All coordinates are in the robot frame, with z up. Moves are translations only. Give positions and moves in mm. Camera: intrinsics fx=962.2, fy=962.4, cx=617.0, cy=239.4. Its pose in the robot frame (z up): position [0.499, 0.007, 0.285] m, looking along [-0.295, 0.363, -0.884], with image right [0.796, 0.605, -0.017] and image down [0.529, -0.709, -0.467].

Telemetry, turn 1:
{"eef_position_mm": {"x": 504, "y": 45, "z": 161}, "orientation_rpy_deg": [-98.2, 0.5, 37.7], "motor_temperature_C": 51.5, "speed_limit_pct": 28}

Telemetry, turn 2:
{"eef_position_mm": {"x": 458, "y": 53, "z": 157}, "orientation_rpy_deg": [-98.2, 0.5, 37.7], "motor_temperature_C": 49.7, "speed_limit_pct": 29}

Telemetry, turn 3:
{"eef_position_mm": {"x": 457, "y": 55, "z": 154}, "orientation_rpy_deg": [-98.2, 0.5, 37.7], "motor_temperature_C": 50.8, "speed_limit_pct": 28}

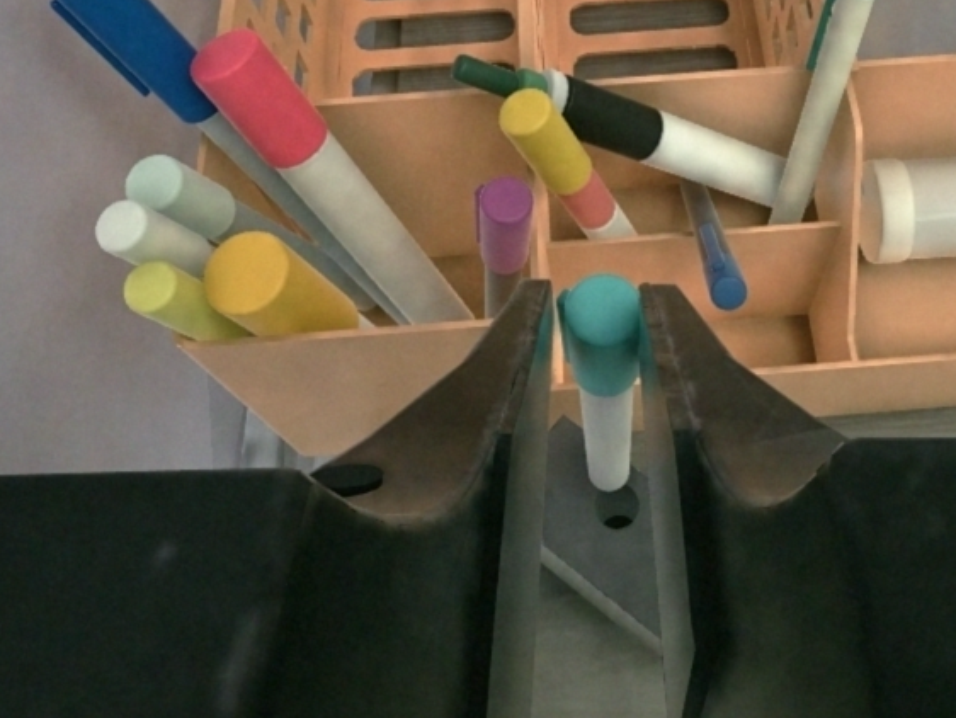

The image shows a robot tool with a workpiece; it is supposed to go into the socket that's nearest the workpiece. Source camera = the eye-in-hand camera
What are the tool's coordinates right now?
{"x": 457, "y": 55, "z": 154}

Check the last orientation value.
[-98.2, 0.5, 37.7]

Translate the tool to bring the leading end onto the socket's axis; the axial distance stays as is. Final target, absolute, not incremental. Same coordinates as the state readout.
{"x": 463, "y": 50, "z": 154}
